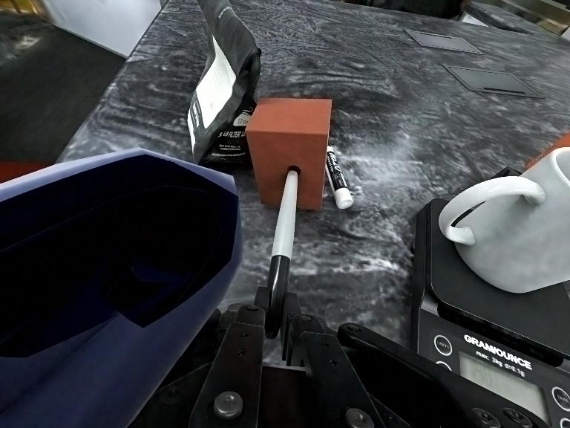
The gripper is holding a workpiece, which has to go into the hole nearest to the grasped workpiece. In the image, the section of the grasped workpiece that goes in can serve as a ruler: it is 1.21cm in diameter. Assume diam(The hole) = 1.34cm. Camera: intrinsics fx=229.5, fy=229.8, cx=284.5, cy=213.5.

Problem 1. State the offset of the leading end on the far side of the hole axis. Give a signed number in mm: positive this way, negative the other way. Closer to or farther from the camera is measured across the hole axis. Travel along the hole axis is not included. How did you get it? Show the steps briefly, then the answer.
Leading end at [293, 172], hole at [293, 171]
Gap along the axis ≈ 0.2 mm
Pushed straight in, it lands at [293, 172]
Its miss has a component of 1.4 px farther from the camera
Scale that way ≈ 0.81 px/mm
Offset = 1.4 / 0.81 = 1.7 mm
So: 1.7
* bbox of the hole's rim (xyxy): [286, 165, 300, 176]
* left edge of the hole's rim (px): [286, 169]
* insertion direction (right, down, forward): [0.18, -0.79, 0.59]
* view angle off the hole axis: 43 degrees
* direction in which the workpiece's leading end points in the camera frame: [0.12, -0.79, 0.60]
